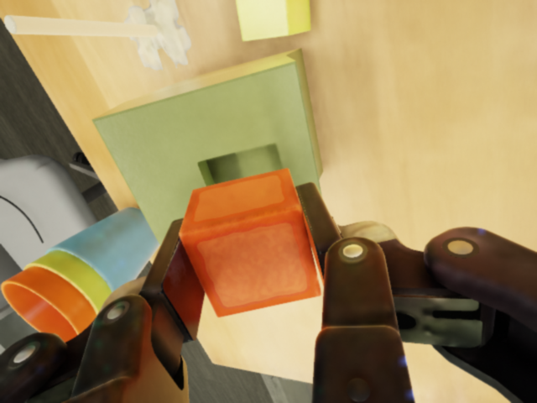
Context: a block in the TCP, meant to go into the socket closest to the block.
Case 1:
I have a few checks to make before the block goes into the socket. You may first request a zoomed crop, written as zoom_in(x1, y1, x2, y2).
zoom_in(130, 50, 380, 300)
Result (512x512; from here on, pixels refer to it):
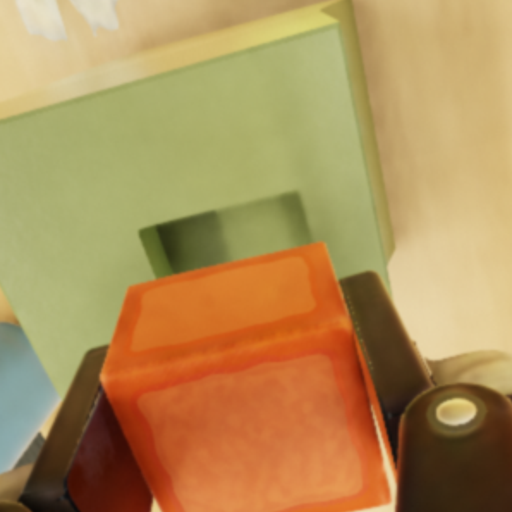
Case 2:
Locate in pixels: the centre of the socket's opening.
(241, 282)
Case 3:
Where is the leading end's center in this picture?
(251, 346)
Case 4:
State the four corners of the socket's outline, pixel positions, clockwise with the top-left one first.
(136, 230), (299, 186), (335, 330), (191, 366)
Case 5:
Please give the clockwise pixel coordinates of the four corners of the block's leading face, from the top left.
(126, 285), (324, 235), (360, 400), (190, 440)
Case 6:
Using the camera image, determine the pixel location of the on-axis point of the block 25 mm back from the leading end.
(254, 431)
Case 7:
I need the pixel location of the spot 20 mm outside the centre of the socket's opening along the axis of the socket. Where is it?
(240, 323)
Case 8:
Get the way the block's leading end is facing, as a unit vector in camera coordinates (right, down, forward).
[-0.07, -0.48, 0.87]
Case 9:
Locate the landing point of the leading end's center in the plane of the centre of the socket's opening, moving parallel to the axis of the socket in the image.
(250, 271)
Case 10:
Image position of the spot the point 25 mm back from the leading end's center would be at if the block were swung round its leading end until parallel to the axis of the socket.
(253, 430)
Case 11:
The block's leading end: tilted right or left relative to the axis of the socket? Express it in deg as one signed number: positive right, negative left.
-0.6
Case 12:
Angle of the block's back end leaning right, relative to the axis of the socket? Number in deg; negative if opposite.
+0.6
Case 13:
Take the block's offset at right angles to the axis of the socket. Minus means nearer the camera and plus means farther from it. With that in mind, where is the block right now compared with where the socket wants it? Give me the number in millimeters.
-3.1 mm
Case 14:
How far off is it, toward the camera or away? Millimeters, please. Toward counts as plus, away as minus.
+3.1 mm
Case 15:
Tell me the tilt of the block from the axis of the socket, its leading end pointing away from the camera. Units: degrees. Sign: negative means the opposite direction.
-0.1
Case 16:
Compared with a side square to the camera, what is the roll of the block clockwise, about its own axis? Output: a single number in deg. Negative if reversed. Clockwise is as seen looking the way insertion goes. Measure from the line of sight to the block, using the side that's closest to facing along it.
-13.1
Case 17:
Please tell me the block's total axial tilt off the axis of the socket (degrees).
0.6°
